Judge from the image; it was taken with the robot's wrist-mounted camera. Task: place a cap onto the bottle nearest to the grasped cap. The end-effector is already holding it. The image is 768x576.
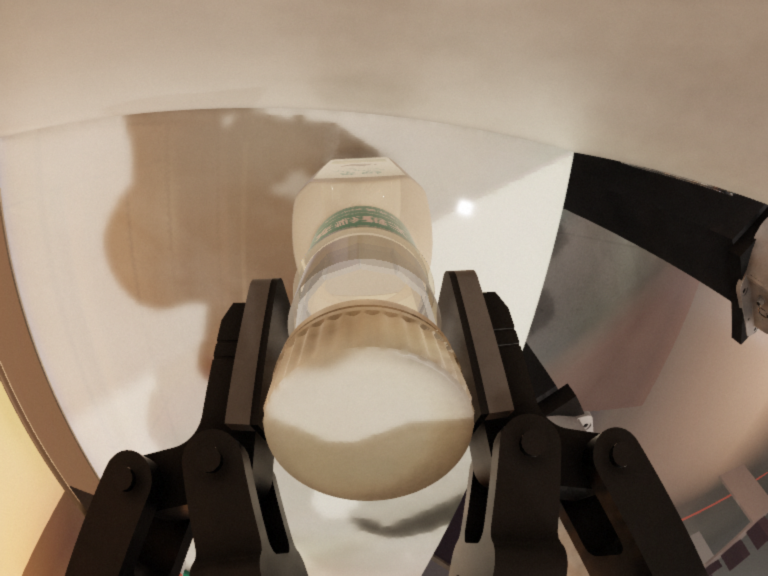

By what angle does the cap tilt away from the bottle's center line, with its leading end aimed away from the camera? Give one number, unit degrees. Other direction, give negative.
5
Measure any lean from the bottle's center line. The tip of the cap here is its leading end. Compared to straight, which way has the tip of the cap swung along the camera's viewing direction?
Away from the camera
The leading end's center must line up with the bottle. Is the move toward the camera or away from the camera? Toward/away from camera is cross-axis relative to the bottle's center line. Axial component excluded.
Toward
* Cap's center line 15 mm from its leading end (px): [369, 425]
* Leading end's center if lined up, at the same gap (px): [366, 362]
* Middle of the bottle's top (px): [365, 330]
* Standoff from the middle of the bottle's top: 13.4 mm
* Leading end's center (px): [367, 382]
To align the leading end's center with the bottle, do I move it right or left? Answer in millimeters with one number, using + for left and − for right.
0.2
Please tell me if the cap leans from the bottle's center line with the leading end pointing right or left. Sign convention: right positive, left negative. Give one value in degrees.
0
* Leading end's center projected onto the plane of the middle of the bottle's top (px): [366, 350]
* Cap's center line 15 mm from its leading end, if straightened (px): [370, 430]
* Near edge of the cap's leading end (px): [364, 298]
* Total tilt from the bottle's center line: 5°
